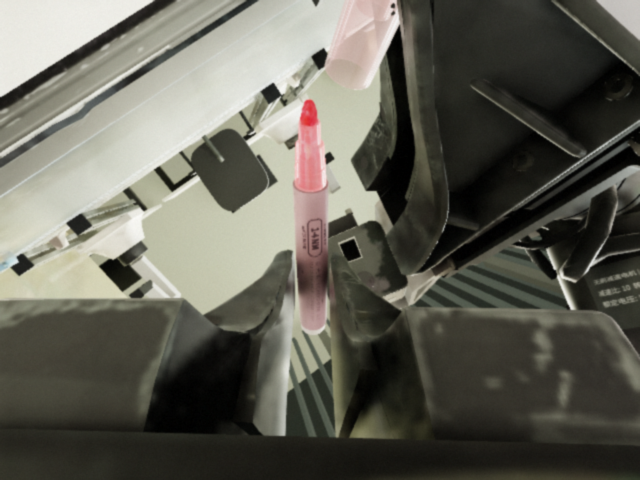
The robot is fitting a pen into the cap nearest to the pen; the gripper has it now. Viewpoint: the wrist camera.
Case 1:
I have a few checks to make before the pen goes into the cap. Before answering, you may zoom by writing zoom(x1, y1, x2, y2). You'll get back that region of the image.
zoom(210, 30, 420, 240)
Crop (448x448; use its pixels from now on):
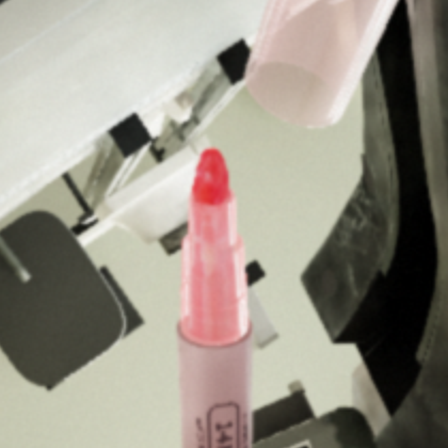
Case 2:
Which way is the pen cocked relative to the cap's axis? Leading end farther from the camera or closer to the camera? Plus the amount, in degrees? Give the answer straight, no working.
farther, 12°
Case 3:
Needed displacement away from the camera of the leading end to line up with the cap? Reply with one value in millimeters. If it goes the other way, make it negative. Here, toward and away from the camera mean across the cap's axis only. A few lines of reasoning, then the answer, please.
Leading end at (212, 148), cap at (295, 91)
Gap along the axis ≈ 8.5 mm
Pushed straight in, it lands at (231, 88)
Its miss has a component of 21.2 px closer to the camera
Scale that way ≈ 4.97 px/mm
Offset = 21.2 / 4.97 = 4.3 mm
=> +4.3
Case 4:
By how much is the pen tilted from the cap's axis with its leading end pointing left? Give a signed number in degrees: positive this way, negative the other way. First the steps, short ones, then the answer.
Leading end at (212, 148)
30 mm back along its center line: (215, 347)
If it were straight, that would be at (161, 306)
The difference has a component of 64.2 px right
At about 6.63 px/mm, that's 64.2 / 6.63 = 9.7 mm
Its tail end leans asin(9.7 / 30) = 19° that way, so its leading end points left
=> +19
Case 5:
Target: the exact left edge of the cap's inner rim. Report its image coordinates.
(252, 73)
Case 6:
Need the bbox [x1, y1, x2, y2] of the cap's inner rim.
[251, 61, 337, 122]
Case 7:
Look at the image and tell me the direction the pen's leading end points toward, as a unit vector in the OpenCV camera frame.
[0.00, -0.73, -0.69]
